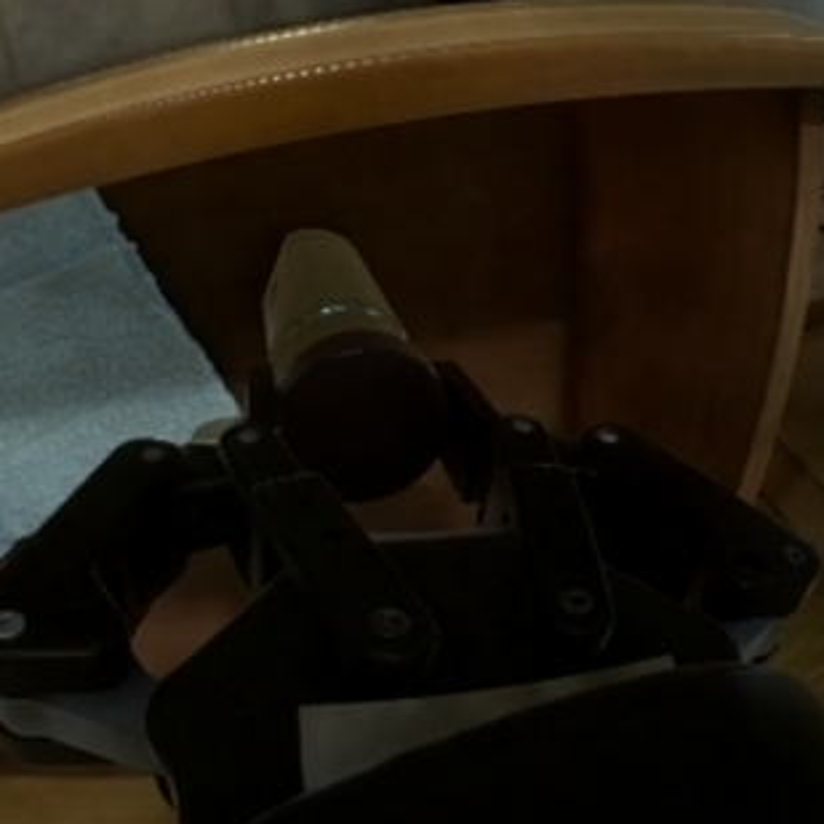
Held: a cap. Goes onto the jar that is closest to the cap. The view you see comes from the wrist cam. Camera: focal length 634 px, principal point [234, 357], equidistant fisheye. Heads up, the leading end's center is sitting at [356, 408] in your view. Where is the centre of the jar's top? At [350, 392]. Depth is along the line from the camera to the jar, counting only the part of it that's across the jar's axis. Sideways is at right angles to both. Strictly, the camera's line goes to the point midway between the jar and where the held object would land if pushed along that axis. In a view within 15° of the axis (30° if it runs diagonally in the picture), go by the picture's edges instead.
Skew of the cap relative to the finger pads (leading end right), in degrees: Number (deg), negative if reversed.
-1

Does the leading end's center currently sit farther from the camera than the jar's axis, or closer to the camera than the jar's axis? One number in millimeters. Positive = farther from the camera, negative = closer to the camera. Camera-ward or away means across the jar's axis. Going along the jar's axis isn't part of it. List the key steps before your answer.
Leading end at [356, 408], jar at [350, 392]
Gap along the axis ≈ 9.4 mm
Pushed straight on, it lands at [350, 389]
Its miss has a component of 2.6 px closer to the camera
Scale that way ≈ 3.13 px/mm
Offset = 2.6 / 3.13 = 0.8 mm
So: -0.8

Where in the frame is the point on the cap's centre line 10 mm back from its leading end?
[363, 428]

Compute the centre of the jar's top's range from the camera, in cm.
17.2 cm

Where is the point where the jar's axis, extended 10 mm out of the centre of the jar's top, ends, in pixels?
[357, 412]

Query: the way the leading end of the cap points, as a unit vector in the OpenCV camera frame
[0.00, -0.42, 0.91]

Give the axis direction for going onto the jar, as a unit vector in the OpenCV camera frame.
[-0.01, -0.46, 0.89]

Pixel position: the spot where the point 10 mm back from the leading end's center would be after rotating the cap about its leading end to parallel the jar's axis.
[363, 429]
